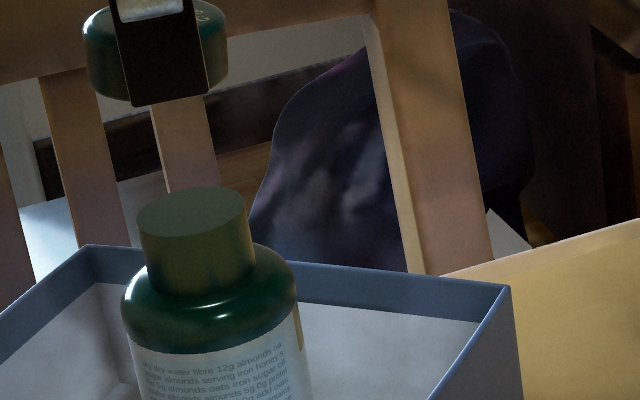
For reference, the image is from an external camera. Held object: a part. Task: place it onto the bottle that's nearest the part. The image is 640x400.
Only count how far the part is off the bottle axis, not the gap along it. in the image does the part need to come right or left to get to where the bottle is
right
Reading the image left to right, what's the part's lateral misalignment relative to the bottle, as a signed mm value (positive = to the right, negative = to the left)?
-1.1 mm
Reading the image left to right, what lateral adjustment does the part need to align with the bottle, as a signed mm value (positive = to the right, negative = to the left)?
+1.1 mm
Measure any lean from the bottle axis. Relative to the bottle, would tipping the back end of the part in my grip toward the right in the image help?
No
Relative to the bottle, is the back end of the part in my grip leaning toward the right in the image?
Yes
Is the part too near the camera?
No
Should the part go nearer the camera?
Yes
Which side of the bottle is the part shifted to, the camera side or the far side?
The far side, 17.1 mm.
